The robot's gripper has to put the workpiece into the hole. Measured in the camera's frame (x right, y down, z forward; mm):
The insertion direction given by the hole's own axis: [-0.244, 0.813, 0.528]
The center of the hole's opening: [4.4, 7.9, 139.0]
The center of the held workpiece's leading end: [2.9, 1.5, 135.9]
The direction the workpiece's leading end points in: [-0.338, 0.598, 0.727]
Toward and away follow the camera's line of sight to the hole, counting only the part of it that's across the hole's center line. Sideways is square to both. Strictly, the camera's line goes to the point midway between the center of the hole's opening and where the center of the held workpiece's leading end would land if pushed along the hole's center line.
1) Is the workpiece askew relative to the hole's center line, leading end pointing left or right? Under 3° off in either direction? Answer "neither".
Left

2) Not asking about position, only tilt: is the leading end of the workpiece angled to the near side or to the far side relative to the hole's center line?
Far side

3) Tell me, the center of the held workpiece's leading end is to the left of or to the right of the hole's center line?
Left

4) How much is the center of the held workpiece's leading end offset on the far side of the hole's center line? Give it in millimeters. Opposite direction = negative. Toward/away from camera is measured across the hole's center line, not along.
+0.2
